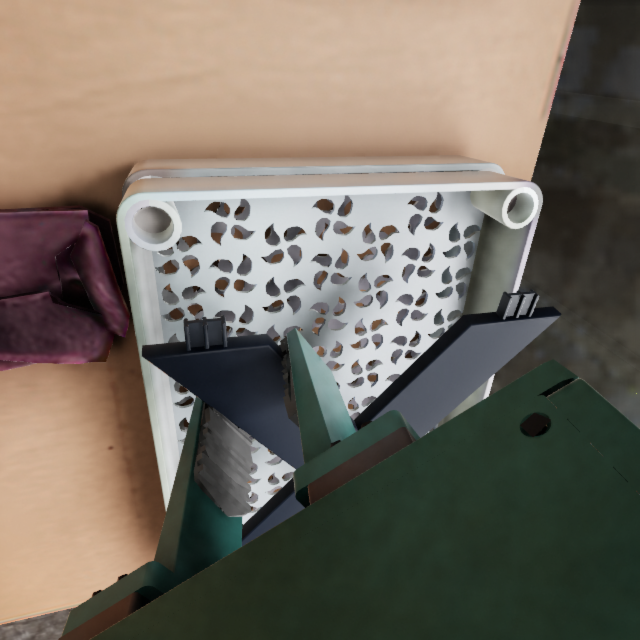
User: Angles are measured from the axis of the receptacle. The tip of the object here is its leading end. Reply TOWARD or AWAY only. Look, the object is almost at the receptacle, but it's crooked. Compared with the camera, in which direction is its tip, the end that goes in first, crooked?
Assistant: TOWARD

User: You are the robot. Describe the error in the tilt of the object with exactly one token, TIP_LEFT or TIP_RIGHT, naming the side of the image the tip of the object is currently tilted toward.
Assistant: TIP_RIGHT

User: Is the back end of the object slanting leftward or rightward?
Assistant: It slants leftward.

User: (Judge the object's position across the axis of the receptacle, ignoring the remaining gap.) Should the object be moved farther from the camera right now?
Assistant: Yes

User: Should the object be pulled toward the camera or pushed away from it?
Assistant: pushed

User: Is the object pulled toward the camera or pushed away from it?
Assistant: pulled
